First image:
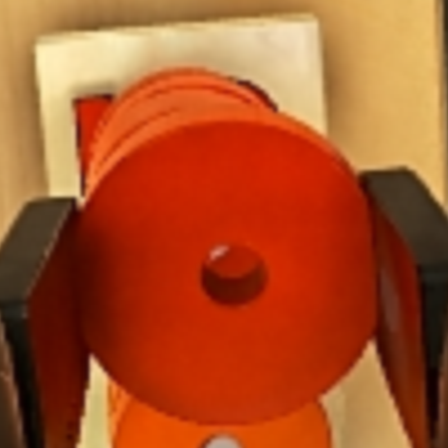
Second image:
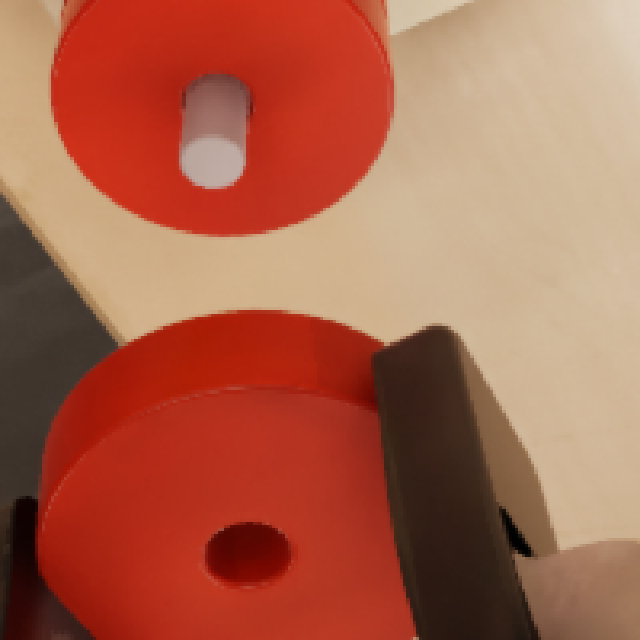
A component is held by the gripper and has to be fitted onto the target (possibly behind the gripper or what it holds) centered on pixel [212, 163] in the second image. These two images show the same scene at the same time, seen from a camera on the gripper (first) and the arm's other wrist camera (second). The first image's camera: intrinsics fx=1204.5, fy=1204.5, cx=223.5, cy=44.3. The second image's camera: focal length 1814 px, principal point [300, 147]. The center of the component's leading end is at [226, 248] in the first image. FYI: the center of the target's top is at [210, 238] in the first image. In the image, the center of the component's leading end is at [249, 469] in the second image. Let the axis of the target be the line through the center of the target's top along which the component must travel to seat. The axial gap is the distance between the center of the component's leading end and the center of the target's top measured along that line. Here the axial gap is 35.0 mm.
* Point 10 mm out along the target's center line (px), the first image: [215, 258]
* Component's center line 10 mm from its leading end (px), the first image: [227, 276]
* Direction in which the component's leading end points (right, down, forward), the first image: [-0.01, -0.16, 0.99]
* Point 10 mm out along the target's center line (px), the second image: [208, 223]
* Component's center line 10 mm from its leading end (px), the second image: [254, 550]
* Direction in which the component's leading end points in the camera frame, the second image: [-0.06, -0.54, 0.84]
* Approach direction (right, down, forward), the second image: [0.00, -0.58, 0.81]
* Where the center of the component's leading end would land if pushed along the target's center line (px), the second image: [257, 228]
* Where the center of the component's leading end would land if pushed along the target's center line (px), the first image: [204, 177]

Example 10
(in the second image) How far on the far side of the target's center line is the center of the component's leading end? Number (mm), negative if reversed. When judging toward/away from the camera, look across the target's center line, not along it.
8.2

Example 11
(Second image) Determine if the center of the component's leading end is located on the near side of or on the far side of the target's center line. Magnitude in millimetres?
8.2 mm to the far side

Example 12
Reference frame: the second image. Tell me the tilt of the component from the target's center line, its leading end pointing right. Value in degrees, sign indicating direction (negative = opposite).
-3.5

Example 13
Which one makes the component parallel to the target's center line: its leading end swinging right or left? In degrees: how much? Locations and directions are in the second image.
3.5 degrees right

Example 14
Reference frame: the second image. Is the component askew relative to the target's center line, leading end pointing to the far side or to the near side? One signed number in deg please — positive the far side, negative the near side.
2.9

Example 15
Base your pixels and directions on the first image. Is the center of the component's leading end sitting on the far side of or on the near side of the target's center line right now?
Near side

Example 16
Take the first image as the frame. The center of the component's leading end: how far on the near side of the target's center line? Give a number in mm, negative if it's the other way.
9.4
